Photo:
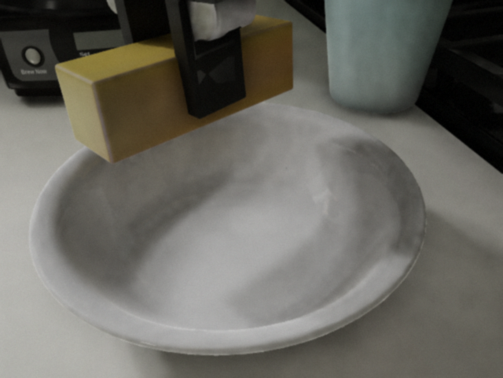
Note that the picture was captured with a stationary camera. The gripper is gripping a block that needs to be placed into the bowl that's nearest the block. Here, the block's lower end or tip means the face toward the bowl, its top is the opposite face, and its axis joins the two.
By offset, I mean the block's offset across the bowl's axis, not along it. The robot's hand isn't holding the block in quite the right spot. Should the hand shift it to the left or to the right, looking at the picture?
It should shift it to the right.
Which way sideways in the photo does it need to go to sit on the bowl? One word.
right
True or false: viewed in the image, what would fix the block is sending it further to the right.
True
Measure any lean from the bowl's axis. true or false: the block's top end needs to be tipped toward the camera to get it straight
true
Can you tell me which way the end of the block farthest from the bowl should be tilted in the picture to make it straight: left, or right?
Right
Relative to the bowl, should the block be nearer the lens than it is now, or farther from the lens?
Nearer
